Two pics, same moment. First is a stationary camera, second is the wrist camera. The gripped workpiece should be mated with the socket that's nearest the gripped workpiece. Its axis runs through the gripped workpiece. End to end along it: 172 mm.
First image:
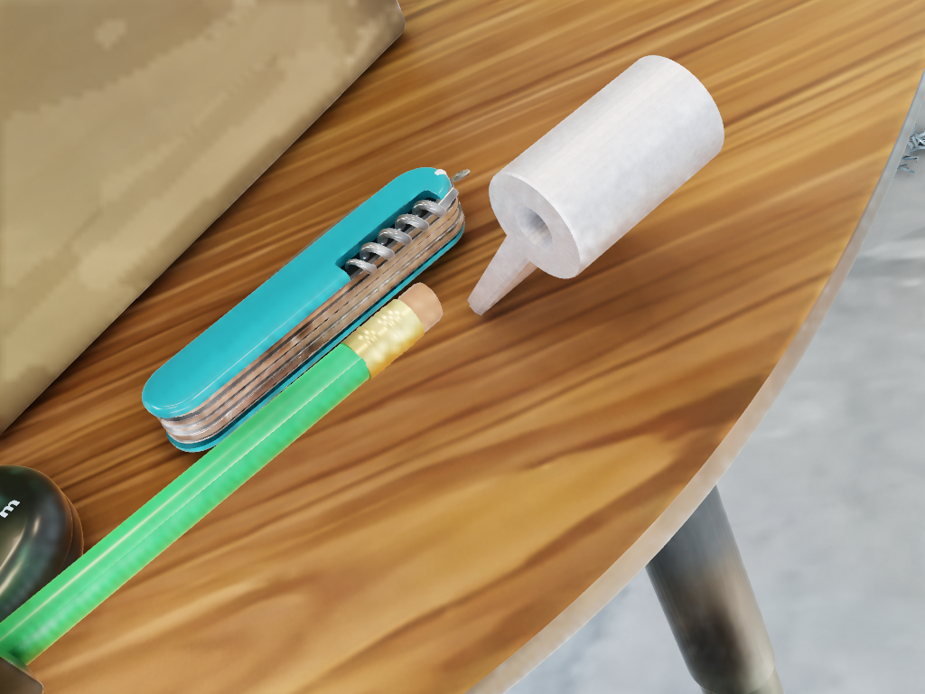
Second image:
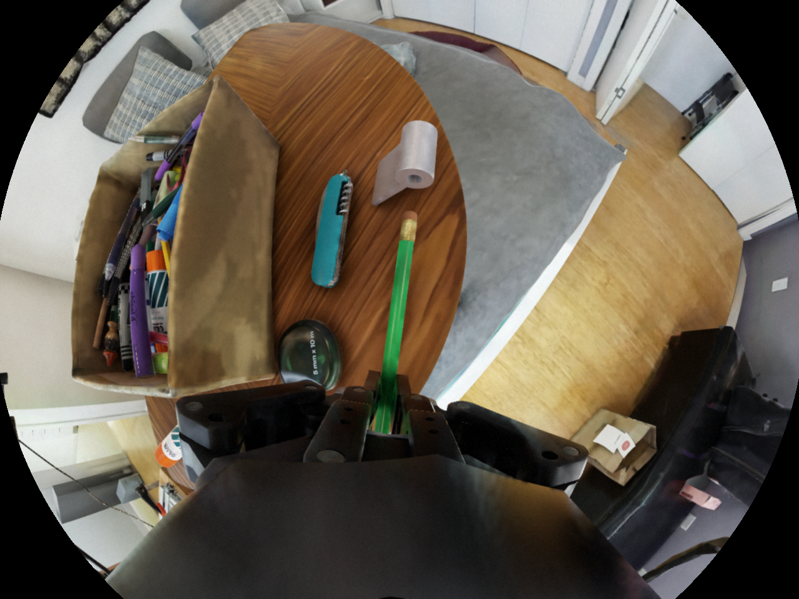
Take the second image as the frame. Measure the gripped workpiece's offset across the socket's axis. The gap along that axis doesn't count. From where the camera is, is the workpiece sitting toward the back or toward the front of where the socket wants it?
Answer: front
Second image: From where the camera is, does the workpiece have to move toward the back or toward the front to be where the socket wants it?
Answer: back
